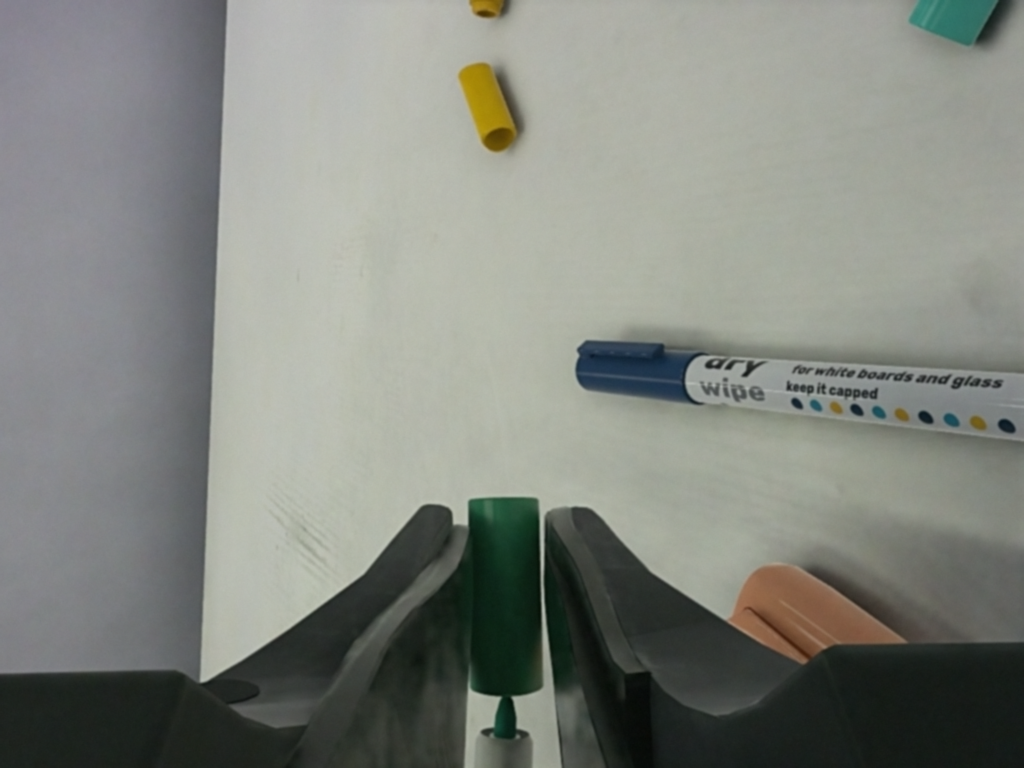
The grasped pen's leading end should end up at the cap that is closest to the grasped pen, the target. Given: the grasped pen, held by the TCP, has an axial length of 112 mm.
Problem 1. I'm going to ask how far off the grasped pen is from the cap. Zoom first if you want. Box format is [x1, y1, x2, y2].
[450, 668, 550, 768]
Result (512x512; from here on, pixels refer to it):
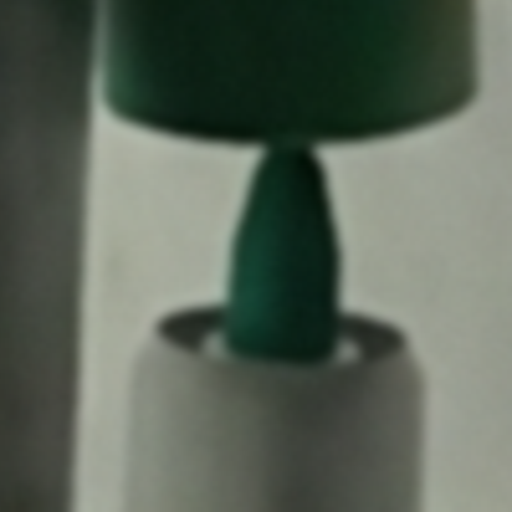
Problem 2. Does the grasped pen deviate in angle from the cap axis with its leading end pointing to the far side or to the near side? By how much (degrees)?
near side, 1 degree
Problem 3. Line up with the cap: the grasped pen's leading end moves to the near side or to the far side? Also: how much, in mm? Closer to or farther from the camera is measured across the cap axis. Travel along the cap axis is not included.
near side, 0.2 mm
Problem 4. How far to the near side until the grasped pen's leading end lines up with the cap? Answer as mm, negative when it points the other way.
0.2
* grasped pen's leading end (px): (291,133)
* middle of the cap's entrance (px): (291,112)
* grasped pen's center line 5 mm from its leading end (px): (283,298)
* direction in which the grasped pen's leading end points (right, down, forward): [0.05, -0.99, 0.14]
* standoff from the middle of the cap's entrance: 0.7 mm
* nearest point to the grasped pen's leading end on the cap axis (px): (291,134)
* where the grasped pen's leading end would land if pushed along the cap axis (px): (291,111)
